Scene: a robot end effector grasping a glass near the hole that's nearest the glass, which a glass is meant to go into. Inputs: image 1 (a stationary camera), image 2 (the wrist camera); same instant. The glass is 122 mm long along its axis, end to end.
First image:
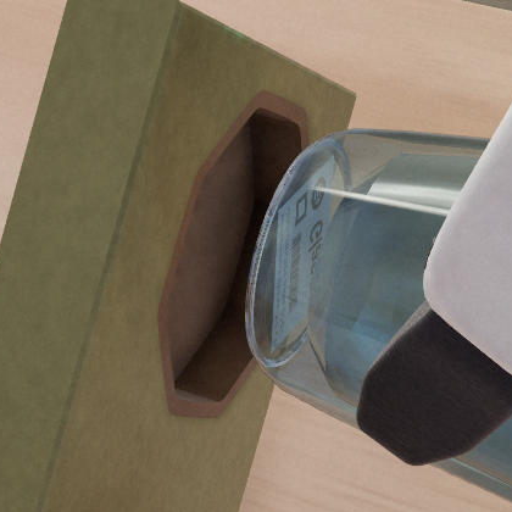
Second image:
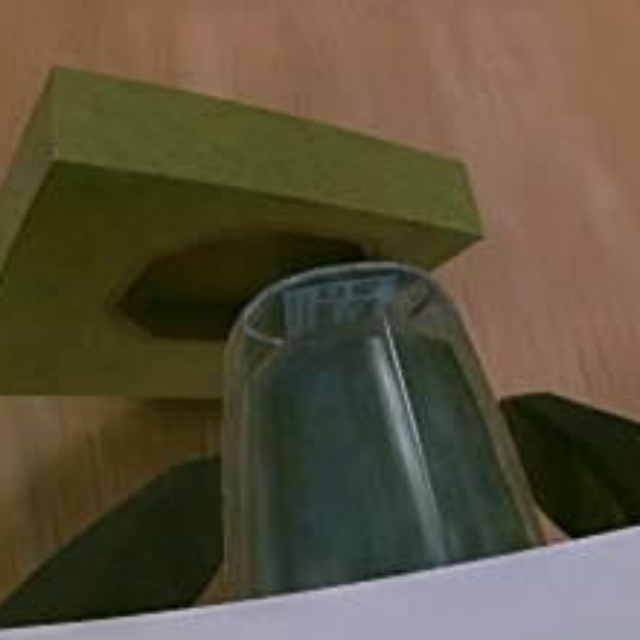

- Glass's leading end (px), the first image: (295, 252)
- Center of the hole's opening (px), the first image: (239, 258)
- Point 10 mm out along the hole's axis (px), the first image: (286, 272)
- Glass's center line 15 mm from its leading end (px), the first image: (365, 272)
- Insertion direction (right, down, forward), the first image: [-0.88, -0.27, 0.40]
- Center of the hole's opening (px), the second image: (247, 293)
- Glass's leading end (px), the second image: (336, 304)
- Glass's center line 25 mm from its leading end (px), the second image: (356, 404)
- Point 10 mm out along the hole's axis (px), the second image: (254, 334)
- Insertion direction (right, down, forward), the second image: [-0.18, -0.95, 0.25]
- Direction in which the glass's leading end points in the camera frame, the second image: [-0.19, -0.95, 0.25]
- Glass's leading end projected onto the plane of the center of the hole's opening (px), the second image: (334, 294)
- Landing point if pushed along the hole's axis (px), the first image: (283, 249)

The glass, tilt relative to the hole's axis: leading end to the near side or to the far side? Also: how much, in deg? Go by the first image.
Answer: 1° to the near side

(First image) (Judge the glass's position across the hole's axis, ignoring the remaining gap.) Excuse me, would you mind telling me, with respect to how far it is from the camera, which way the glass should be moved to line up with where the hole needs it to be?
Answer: Nearer the camera

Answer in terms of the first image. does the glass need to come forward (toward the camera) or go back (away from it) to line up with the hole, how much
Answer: forward, 21.6 mm

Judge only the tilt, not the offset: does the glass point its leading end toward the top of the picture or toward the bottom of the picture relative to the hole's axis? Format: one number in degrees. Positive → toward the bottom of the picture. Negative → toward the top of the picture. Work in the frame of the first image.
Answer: 0

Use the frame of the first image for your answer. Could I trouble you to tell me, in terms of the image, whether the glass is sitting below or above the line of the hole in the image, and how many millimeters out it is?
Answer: Above, 4.2 mm

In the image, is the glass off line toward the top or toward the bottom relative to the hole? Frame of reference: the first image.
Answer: Toward the top

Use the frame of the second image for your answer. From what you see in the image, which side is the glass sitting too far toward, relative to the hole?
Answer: The right

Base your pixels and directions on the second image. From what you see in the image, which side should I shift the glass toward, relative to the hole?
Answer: The left
